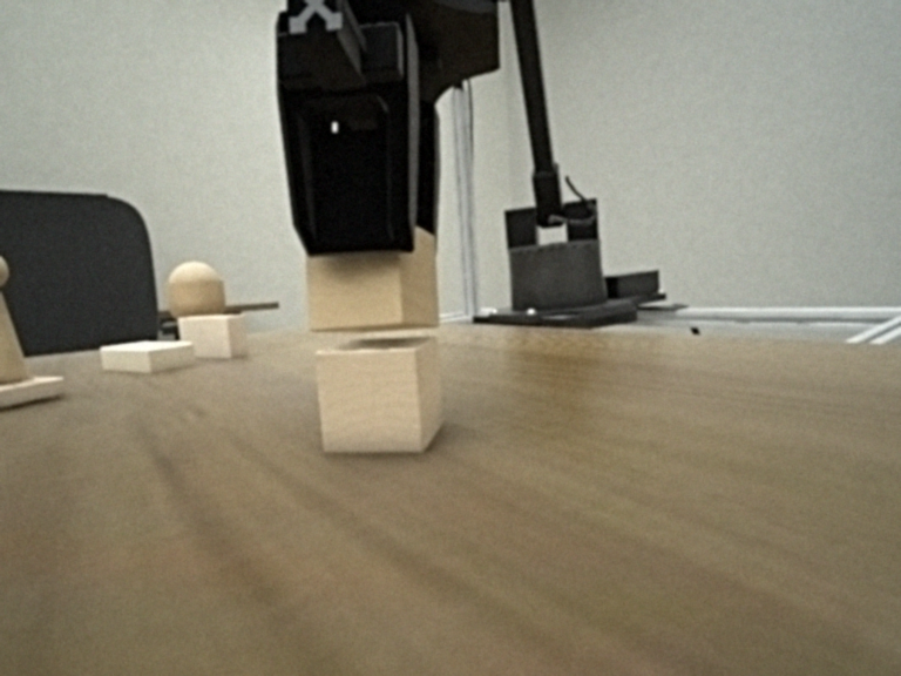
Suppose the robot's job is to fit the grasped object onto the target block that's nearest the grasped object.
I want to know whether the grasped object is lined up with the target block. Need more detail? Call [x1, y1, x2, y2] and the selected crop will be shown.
[270, 190, 510, 430]
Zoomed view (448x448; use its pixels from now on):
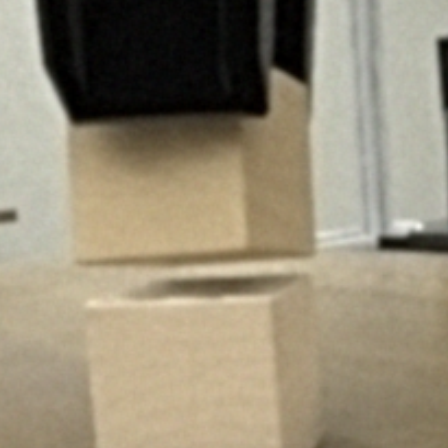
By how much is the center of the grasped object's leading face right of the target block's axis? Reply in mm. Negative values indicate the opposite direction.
-0.3
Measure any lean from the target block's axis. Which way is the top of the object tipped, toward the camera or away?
away
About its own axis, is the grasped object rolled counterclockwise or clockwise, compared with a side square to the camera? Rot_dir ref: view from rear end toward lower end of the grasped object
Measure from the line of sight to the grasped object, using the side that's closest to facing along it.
clockwise
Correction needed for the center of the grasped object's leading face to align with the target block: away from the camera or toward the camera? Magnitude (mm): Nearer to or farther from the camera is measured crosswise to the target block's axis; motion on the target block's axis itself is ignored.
Unclear from this view: probably between 6.0 mm toward and 7.0 mm away. I'd look again from closer, or from another side.
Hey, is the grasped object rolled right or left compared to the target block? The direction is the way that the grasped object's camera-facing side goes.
left
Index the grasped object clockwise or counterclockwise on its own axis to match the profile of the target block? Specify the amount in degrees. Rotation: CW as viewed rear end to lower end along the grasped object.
8° counterclockwise
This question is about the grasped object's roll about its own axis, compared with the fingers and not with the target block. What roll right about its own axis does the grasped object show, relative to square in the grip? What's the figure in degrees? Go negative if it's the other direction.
-12
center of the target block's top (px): (206, 286)
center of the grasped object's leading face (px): (201, 261)
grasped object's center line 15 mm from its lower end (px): (196, 163)
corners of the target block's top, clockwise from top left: (80, 303), (152, 279), (313, 272), (272, 295)
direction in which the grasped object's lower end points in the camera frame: [0.05, 1.00, -0.02]
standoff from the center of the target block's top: 4.0 mm
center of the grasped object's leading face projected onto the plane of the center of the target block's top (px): (203, 286)
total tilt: 8°
